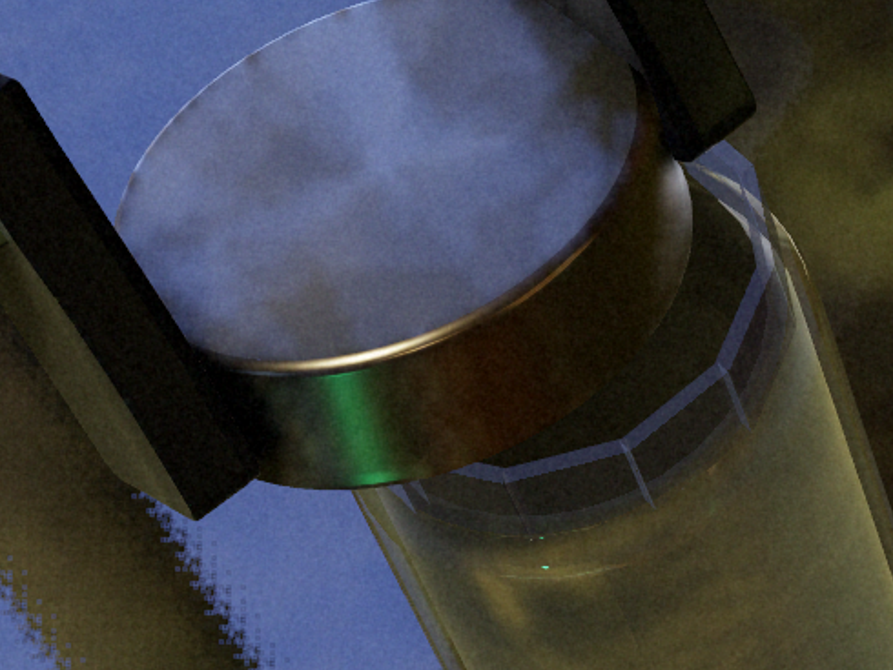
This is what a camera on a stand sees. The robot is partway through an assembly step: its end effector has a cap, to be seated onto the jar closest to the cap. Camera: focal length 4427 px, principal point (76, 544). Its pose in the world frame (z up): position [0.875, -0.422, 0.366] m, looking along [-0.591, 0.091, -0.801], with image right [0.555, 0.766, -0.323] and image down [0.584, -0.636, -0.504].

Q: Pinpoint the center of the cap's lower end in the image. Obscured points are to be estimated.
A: (419, 286)
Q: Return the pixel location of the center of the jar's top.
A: (534, 275)
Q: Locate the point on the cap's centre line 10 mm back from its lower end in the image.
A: (382, 193)
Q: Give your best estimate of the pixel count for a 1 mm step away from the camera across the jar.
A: 9.9
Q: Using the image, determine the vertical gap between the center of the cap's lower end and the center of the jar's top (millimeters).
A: 7
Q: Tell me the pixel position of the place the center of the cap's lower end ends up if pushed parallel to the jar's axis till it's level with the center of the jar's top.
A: (443, 334)
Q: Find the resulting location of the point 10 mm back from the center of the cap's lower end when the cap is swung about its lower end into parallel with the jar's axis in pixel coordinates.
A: (386, 215)
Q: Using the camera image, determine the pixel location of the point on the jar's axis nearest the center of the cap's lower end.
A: (512, 225)
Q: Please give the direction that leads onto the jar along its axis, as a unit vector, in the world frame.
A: [0.00, 0.00, -1.00]
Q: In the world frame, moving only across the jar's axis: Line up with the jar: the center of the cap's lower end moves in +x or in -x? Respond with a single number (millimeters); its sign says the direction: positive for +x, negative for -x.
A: 1
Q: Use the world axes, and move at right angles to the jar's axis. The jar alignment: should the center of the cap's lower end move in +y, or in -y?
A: +y
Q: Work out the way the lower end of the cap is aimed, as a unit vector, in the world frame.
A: [0.20, -0.11, -0.97]
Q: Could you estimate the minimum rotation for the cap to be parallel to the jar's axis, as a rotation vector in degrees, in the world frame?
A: [7, 12, 0]
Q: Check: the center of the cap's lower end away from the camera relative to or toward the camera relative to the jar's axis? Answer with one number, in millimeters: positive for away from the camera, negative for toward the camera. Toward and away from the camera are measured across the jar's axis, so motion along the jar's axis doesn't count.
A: -2
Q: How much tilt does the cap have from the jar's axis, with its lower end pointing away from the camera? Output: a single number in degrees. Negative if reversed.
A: -13
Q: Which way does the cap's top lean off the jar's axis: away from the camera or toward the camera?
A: away
